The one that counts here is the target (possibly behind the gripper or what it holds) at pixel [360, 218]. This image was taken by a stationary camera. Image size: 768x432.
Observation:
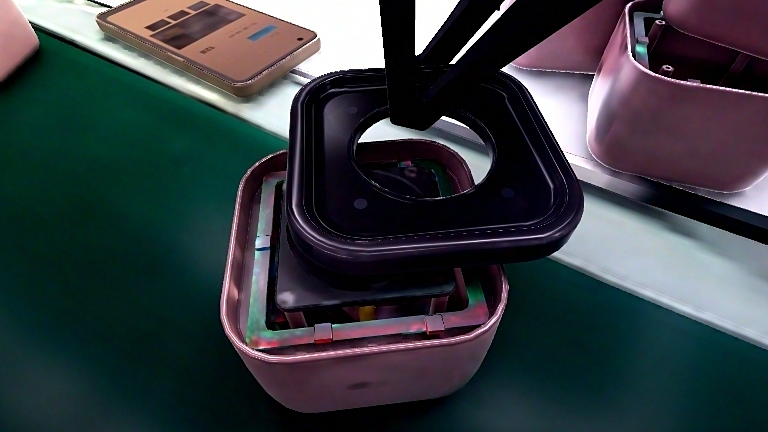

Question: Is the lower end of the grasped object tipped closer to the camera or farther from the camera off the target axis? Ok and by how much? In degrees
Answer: Farther, 0.5°

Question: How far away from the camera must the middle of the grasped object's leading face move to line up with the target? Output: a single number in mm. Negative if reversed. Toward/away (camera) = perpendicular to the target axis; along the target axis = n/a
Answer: -24

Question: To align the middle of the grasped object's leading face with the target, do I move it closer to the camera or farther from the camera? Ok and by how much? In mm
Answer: Closer, 24 mm
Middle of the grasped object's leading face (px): [421, 157]
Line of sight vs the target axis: 39.1°
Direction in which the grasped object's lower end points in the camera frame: [-0.01, 0.62, 0.78]
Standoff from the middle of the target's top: 4 mm
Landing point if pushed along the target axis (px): [421, 165]
